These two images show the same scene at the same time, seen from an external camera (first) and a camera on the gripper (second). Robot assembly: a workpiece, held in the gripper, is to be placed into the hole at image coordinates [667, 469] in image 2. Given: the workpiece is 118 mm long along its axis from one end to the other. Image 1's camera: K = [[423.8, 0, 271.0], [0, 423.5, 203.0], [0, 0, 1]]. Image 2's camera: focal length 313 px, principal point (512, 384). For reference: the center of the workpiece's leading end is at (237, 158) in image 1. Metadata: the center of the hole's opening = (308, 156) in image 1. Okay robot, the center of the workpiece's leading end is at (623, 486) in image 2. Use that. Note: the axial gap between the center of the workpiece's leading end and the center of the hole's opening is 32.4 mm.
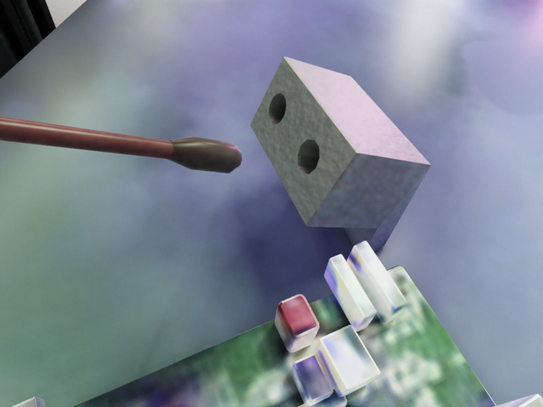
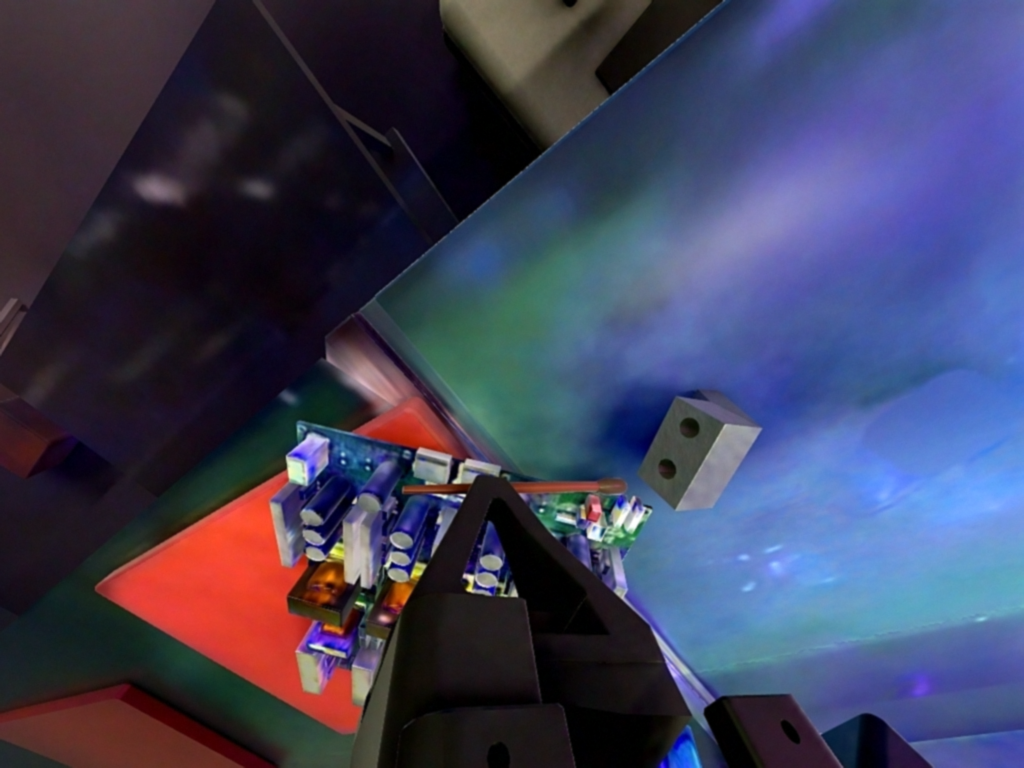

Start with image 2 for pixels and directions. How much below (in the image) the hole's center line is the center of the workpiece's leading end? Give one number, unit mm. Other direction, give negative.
9.2
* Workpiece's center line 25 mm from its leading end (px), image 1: (150, 147)

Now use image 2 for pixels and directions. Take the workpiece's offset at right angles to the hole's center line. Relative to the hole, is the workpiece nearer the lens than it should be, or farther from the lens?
Farther
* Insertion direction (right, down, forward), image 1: [0.83, 0.05, 0.56]
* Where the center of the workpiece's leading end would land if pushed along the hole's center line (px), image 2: (663, 485)
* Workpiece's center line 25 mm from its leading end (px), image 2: (589, 486)
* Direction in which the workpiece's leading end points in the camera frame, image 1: [0.83, 0.05, 0.55]
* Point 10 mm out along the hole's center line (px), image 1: (284, 153)
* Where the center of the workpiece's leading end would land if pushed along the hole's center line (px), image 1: (324, 169)
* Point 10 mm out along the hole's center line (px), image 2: (655, 468)
